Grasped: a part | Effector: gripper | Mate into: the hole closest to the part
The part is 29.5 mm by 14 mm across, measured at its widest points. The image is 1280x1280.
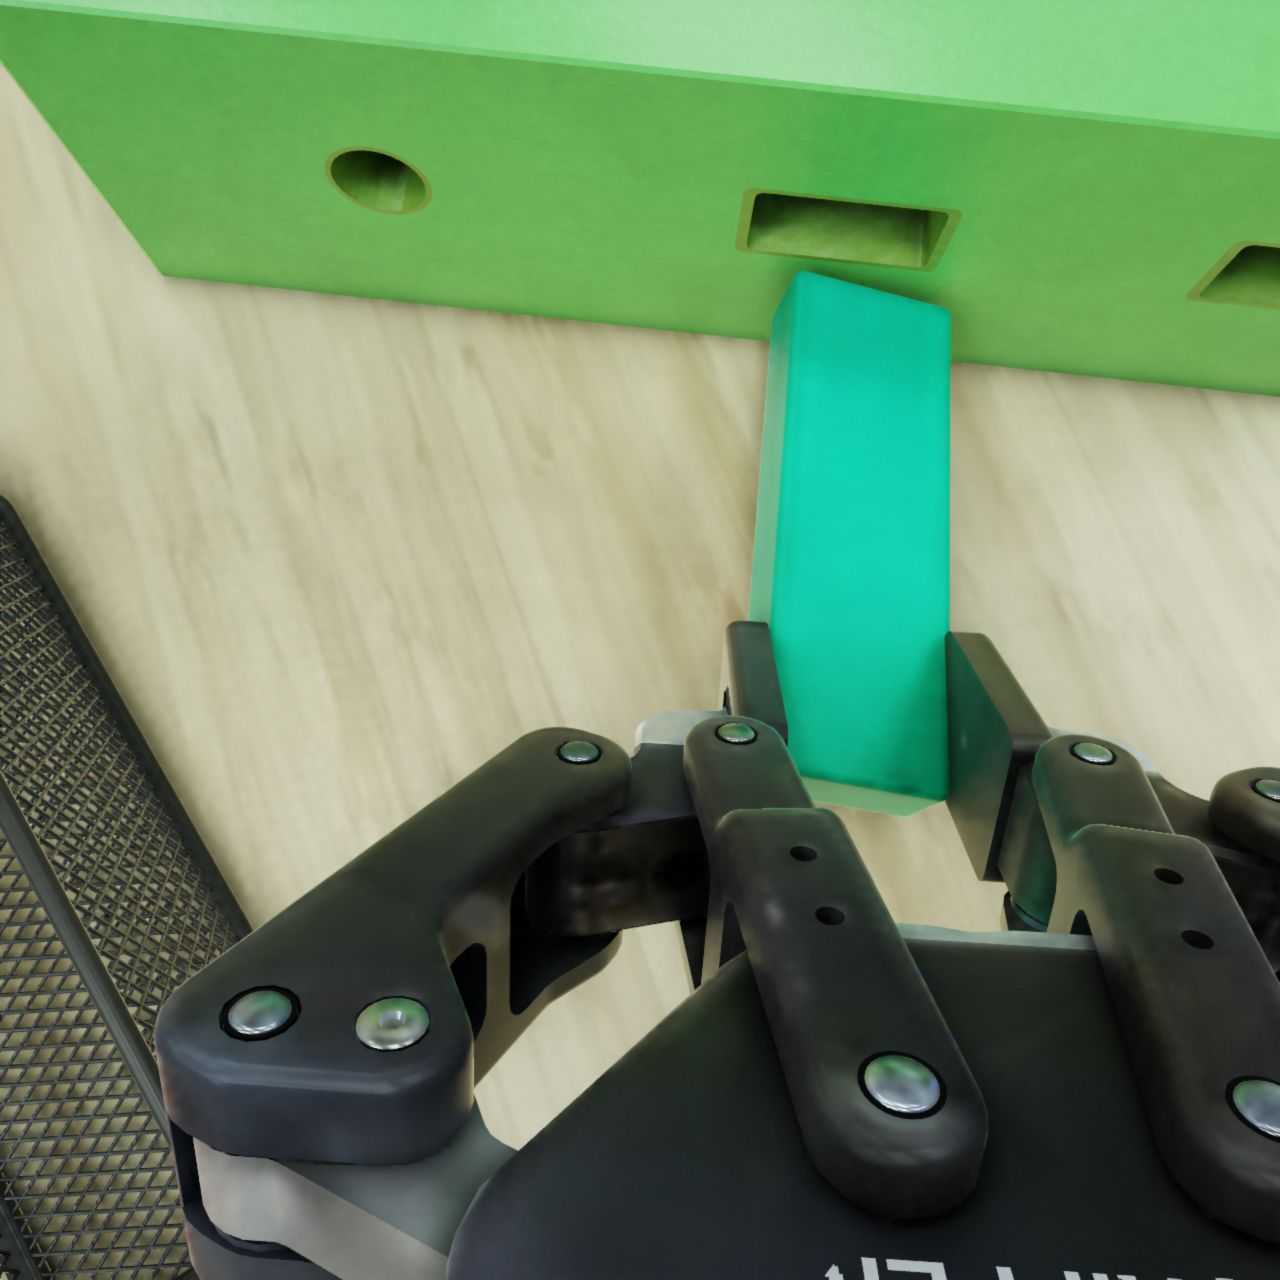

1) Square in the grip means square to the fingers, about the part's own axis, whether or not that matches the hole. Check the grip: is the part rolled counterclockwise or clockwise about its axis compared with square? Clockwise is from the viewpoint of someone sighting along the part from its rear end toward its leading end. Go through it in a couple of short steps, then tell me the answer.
Across its leading end, its midline runs from (783, 291) to (934, 330)
Square in the fingers, that would run from (779, 303) to (941, 319)
So it's rolled about 13° clockwise
Final answer: clockwise
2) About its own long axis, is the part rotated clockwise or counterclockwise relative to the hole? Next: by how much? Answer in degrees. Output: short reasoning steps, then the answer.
Across its leading end, its midline runs from (783, 291) to (934, 330)
Matched to the hole, that would run from (779, 302) to (941, 319)
So it's rolled about 12° clockwise
Final answer: clockwise, 12°
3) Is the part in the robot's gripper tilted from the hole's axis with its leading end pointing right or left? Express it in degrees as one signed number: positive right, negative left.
-1
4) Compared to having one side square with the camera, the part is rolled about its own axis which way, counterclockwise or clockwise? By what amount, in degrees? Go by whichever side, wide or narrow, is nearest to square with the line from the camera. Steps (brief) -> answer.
Across its leading end, its midline runs from (783, 291) to (934, 330)
Square to the camera, that would run from (778, 312) to (944, 309)
So it's rolled about 23° clockwise
Final answer: clockwise, 23°
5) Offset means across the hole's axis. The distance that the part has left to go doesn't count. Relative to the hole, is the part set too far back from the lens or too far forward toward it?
Too far back from the lens, 18.6 mm.
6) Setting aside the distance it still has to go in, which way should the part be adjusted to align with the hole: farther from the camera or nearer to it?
Nearer
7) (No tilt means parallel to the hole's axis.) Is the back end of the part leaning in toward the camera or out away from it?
toward
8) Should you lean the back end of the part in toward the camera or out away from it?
away
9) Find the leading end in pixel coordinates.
(860, 311)
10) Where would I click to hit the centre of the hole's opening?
(843, 231)
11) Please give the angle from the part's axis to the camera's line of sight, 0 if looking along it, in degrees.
50°
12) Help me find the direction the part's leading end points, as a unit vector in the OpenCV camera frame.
[0.11, -0.92, 0.38]
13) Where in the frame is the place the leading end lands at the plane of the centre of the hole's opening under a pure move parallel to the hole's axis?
(861, 293)
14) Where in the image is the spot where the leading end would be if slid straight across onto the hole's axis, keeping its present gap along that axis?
(842, 251)
